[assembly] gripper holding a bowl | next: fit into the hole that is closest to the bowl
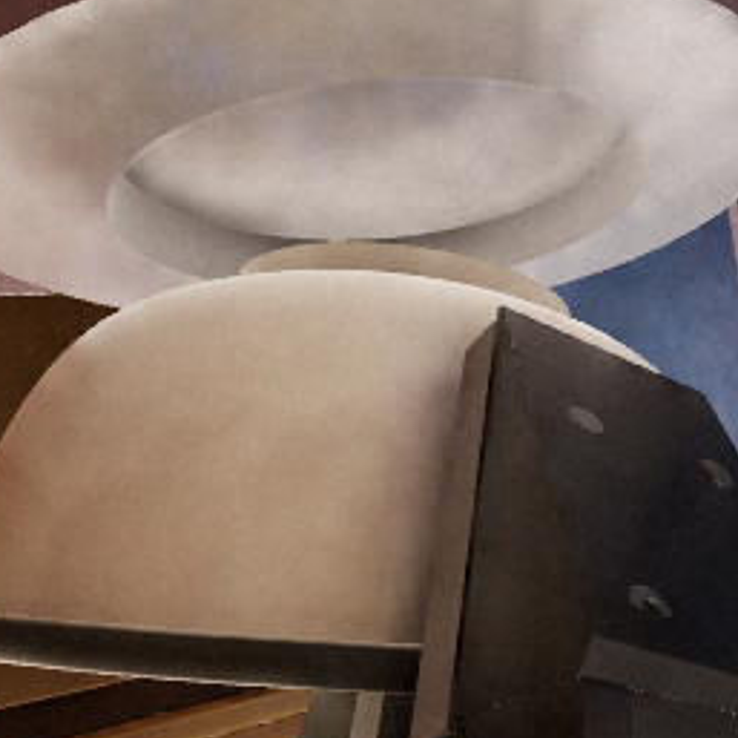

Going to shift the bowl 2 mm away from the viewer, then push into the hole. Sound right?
No. That move goes the wrong way. Swing the bowl's back end 13 deg to the right and 3 deg away from the viewer, pivoting on its leading end. Move the bowl 2 mm toward the viewer. Then slide it straight in.
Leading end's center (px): (408, 307)
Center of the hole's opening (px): (396, 212)
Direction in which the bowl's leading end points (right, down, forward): [0.06, -0.94, 0.34]
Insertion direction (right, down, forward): [-0.16, -0.95, 0.26]
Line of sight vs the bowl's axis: 72 deg
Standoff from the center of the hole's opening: 15 mm
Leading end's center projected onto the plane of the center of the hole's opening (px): (397, 216)
